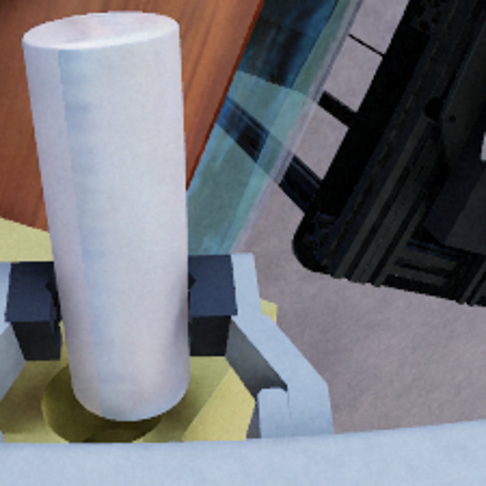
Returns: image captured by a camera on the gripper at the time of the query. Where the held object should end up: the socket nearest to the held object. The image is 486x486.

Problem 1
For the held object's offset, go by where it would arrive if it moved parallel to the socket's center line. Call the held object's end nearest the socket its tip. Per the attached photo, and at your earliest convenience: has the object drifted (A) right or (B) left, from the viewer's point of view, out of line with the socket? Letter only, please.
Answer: A
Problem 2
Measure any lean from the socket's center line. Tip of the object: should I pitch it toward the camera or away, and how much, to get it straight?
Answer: Away, 4°
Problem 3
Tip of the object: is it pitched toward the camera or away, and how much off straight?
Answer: Toward, 4°
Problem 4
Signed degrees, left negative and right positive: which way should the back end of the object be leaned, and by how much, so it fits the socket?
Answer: -2°
